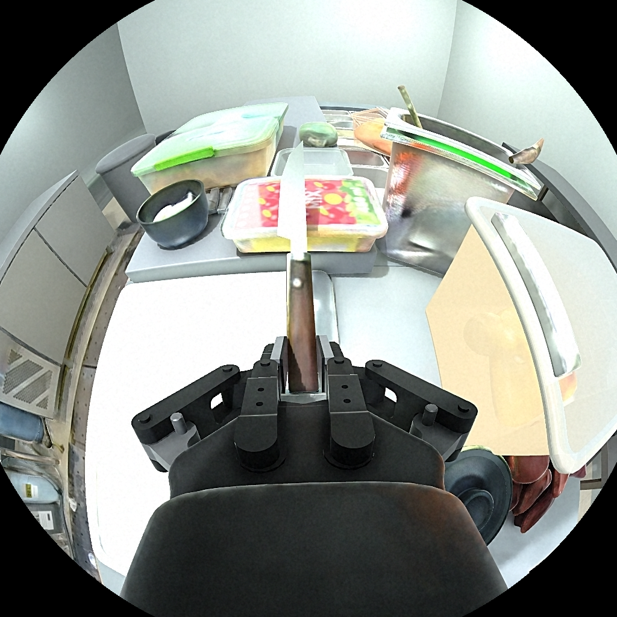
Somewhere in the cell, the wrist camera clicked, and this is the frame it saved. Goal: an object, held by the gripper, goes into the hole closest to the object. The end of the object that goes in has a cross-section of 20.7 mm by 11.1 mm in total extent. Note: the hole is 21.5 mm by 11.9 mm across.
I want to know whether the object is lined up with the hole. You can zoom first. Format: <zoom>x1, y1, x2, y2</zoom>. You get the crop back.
<zoom>250, 310, 370, 430</zoom>
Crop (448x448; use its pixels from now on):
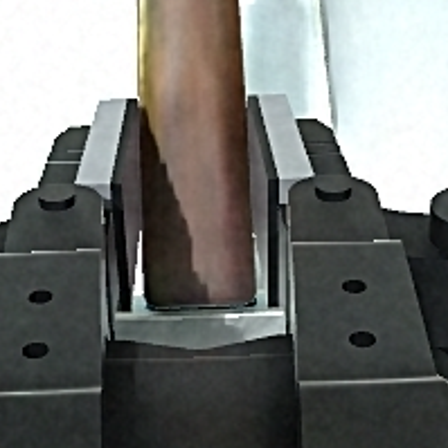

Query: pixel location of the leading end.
(200,303)

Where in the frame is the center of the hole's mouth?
(201,303)

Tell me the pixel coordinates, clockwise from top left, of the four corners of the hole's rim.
(148,298), (255,294), (258,306), (143,311)

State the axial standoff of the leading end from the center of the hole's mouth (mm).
1.4

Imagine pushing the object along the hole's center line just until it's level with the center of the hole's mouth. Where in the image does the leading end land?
(201,311)

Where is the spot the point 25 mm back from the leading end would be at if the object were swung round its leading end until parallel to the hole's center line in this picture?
(194,171)

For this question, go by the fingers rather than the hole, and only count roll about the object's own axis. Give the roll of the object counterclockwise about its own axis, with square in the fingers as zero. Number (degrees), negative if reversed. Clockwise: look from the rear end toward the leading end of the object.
-1

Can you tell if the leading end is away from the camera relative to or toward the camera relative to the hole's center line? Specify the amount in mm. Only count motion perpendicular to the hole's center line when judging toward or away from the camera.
7.3 mm toward

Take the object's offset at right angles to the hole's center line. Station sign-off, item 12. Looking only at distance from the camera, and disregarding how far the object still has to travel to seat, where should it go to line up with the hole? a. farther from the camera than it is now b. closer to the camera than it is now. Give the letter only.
a
